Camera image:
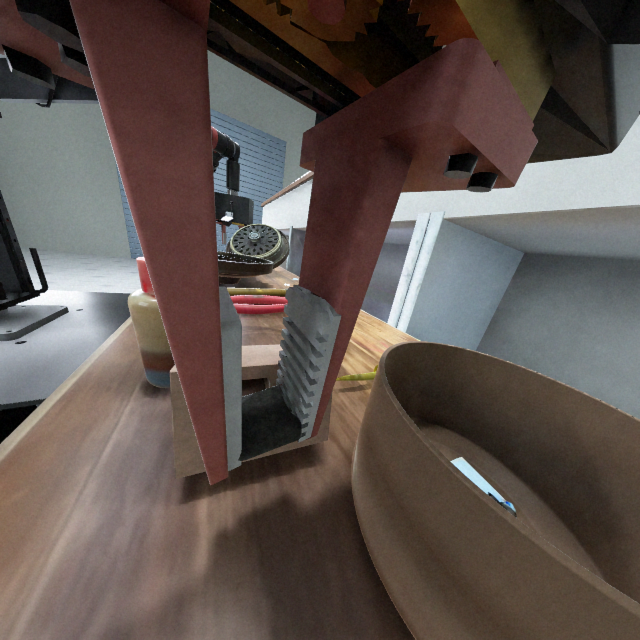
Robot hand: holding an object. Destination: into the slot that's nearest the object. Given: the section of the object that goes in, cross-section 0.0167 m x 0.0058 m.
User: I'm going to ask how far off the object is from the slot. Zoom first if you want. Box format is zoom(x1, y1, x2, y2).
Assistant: zoom(190, 330, 330, 470)
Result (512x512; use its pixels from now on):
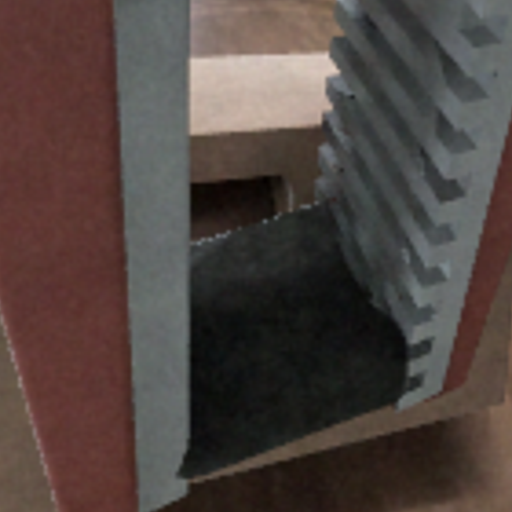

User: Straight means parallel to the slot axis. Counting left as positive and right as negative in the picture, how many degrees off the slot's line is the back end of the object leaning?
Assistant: -6°

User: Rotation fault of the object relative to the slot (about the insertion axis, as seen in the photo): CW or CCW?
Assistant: CCW

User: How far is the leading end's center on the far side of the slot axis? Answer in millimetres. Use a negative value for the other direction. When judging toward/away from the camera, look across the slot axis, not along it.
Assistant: -2.2

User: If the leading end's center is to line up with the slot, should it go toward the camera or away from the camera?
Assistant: away

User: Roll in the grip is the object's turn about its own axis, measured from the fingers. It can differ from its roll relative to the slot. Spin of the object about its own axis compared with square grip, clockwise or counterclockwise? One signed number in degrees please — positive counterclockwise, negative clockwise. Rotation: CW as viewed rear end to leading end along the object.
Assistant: 1

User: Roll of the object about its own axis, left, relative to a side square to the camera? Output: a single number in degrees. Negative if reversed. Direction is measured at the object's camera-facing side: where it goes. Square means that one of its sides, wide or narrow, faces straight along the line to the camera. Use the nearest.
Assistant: -11

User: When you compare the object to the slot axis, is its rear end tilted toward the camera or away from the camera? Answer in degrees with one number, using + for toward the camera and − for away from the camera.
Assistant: -6
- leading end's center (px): (242, 238)
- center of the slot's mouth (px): (210, 209)
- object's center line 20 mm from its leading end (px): (294, 409)
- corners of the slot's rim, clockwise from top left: (120, 190), (294, 172), (292, 226), (120, 248)
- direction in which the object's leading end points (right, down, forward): [-0.46, -0.26, 0.85]

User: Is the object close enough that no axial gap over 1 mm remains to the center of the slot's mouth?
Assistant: no
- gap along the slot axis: 10.8 mm
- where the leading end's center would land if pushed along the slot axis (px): (235, 185)
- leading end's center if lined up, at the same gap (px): (214, 266)
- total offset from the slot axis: 3.5 mm
